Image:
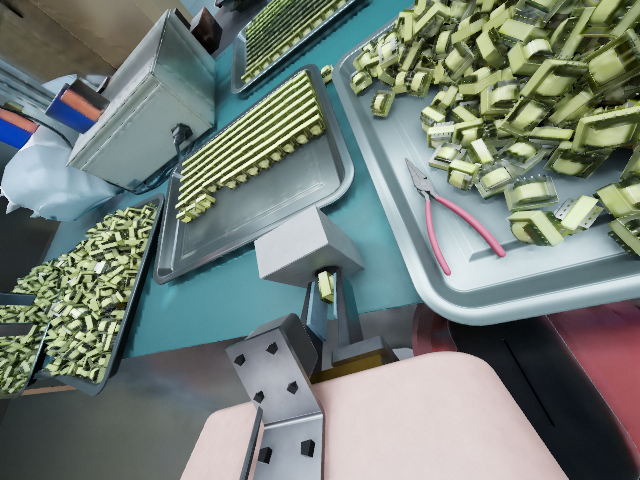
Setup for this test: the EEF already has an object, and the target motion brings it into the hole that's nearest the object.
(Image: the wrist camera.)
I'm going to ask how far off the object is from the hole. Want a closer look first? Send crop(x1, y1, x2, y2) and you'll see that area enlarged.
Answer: crop(270, 220, 370, 320)
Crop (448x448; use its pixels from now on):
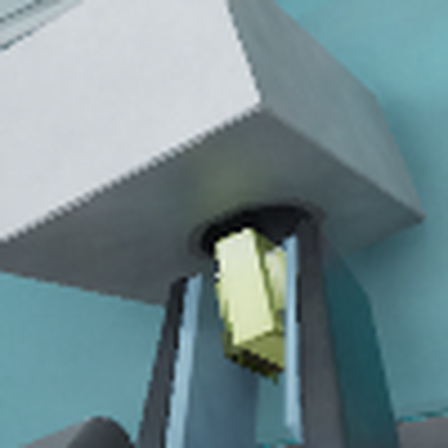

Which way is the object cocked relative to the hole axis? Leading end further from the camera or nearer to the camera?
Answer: Further

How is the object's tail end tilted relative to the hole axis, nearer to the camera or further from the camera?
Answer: Nearer

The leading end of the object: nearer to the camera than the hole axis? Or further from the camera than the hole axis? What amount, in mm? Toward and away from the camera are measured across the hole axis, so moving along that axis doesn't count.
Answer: Hard to tell from this view: somewhere between 8.0 mm nearer and 4.0 mm further. A closer look or another angle would help.

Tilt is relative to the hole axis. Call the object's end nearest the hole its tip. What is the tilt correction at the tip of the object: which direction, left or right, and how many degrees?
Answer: Left, 5°

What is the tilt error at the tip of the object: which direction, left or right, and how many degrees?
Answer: Right, 5°
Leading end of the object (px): (264, 256)
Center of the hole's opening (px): (257, 232)
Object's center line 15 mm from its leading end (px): (280, 327)
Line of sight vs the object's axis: 63°
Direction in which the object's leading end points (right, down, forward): [-0.17, -0.78, 0.60]
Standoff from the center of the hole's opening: 6.1 mm
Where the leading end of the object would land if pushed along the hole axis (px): (255, 228)
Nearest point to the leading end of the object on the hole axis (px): (266, 260)
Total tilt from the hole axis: 11°
